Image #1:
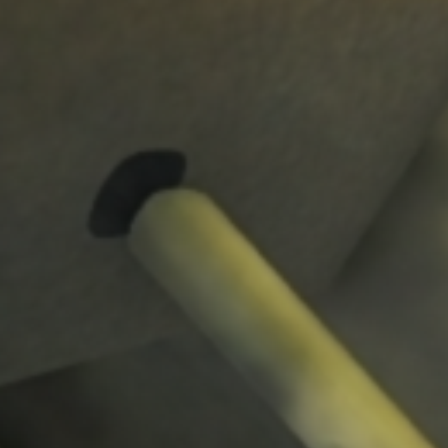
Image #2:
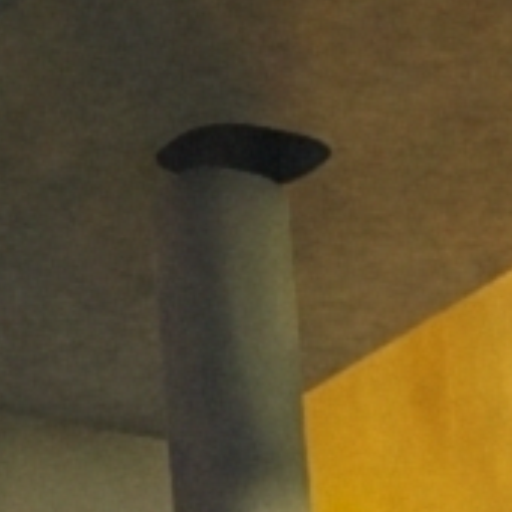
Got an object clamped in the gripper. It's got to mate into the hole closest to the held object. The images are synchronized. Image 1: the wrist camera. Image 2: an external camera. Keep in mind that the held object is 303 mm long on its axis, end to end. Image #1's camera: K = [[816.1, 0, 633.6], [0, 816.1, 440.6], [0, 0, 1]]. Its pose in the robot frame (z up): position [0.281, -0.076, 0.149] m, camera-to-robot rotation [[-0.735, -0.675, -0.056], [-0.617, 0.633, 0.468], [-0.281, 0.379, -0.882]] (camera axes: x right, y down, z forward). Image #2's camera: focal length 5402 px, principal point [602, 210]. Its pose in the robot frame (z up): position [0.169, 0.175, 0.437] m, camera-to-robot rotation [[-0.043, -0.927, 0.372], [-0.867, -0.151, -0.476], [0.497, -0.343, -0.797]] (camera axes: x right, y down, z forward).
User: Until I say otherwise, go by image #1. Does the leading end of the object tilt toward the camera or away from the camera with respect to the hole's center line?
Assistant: Away

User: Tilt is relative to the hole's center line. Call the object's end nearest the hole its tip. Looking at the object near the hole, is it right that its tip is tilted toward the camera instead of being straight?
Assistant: No

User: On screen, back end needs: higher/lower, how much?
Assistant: Higher, 5°

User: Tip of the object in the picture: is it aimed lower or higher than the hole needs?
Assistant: higher

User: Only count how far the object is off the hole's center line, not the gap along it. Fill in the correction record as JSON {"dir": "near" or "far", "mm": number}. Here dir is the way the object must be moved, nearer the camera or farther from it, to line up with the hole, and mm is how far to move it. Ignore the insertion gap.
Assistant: {"dir": "near", "mm": 2.4}

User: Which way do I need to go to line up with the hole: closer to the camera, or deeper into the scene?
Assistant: Closer to the camera.
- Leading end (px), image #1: [163, 217]
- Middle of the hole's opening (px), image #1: [138, 194]
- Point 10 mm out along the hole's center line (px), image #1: [201, 250]
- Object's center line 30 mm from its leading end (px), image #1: [321, 391]
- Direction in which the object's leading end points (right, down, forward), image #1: [-0.68, -0.73, 0.06]
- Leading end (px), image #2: [217, 191]
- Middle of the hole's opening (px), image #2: [243, 155]
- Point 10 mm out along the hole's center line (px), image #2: [245, 267]
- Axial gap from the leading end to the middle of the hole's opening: 2.7 mm
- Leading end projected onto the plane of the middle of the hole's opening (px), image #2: [217, 160]
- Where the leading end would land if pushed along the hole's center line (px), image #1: [146, 201]

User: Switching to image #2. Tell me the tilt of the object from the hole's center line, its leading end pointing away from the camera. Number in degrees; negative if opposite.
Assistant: 7
